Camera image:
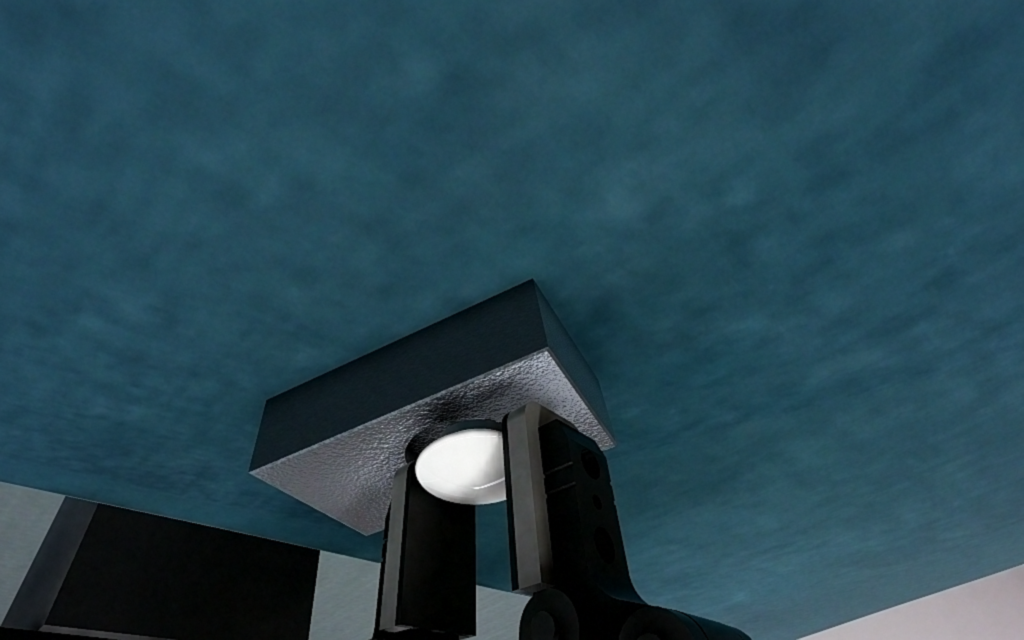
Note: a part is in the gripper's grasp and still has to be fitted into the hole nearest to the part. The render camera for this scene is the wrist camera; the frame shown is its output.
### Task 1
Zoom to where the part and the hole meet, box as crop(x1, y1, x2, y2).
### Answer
crop(270, 220, 600, 550)
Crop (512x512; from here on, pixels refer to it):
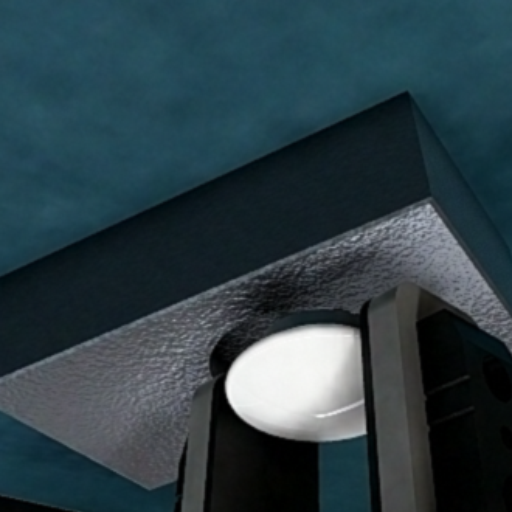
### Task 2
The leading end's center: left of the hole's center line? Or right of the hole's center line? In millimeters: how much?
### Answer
right, 3.3 mm
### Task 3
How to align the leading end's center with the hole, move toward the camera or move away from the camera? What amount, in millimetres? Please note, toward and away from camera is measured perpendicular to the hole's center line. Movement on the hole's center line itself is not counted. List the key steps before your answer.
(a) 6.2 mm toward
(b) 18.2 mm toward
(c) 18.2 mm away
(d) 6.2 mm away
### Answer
Leading end at (322, 347), hole at (303, 361)
Gap along the axis ≈ 9.1 mm
Pushed straight in, it lands at (317, 299)
Its miss has a component of 60.0 px toward the camera
Scale that way ≈ 3.3 px/mm
Offset = 60.0 / 3.3 = 18.2 mm
Answer: c
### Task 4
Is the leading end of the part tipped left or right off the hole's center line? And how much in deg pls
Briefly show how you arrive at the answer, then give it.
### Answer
Leading end at (322, 347)
10 mm back along its center line: (322, 404)
If it were straight, that would be at (327, 406)
The difference has a component of 4.1 px left
At about 6.82 px/mm, that's 4.1 / 6.82 = 0.6 mm
Its rear end leans asin(0.6 / 10) = 3° that way, so its leading end points right
Answer: right, 3 degrees
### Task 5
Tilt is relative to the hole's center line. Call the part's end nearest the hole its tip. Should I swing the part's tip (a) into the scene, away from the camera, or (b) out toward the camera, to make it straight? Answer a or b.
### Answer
b
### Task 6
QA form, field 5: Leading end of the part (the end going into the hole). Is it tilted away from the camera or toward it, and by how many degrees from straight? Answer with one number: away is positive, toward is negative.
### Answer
3°
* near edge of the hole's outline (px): (298, 307)
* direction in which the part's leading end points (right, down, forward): [-0.06, -0.66, 0.75]
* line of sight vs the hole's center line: 58 degrees
